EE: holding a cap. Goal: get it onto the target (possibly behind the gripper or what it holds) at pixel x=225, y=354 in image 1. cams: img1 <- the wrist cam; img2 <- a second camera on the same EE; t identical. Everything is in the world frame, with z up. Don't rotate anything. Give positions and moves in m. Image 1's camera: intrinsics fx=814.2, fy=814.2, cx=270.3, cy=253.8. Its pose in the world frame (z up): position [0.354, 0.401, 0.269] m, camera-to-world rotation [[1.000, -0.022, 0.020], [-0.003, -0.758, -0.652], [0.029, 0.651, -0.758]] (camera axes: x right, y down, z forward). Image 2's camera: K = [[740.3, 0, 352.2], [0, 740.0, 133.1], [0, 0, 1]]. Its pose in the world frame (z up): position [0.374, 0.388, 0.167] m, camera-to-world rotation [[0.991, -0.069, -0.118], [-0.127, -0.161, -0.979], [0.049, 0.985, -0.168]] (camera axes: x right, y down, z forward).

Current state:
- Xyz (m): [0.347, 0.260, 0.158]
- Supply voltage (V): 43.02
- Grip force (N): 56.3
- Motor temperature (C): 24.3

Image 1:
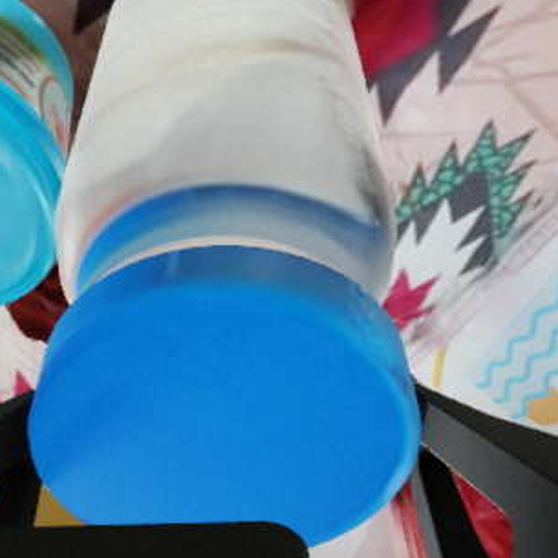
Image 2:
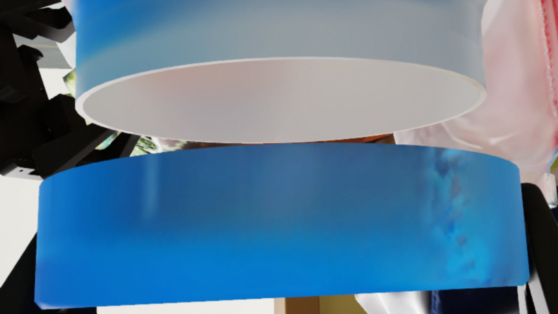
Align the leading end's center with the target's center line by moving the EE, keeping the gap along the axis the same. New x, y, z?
[0.346, 0.254, 0.158]

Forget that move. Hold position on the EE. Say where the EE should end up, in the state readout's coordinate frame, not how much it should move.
[0.347, 0.260, 0.158]
